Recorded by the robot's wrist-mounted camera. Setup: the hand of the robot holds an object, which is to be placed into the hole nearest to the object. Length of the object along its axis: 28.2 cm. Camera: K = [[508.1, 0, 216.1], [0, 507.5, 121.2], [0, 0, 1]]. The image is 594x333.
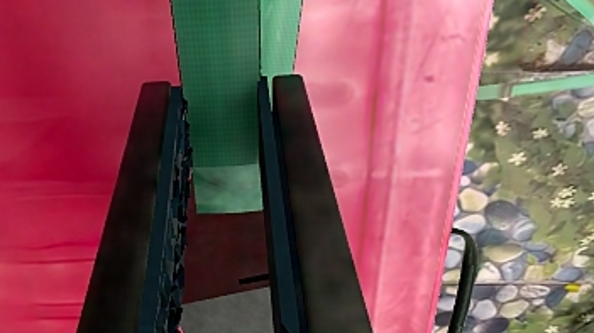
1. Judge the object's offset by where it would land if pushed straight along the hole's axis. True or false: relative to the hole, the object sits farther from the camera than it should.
False
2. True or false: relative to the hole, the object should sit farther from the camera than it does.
True
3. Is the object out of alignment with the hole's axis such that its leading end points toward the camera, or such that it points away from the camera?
away
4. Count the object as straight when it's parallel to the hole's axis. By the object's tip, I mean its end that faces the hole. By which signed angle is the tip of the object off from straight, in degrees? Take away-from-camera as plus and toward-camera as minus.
+10°
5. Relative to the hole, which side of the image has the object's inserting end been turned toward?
Left
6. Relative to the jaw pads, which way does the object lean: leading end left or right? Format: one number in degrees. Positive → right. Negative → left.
0
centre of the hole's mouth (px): (268, 276)
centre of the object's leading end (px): (230, 210)
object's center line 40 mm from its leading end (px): (218, 56)
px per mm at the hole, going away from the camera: 2.8
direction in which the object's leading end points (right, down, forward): [0.07, 0.82, 0.57]
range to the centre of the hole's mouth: 13.8 cm
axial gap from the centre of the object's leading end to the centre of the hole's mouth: 25.6 mm
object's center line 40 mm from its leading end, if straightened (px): (170, 55)
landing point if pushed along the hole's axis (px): (260, 288)
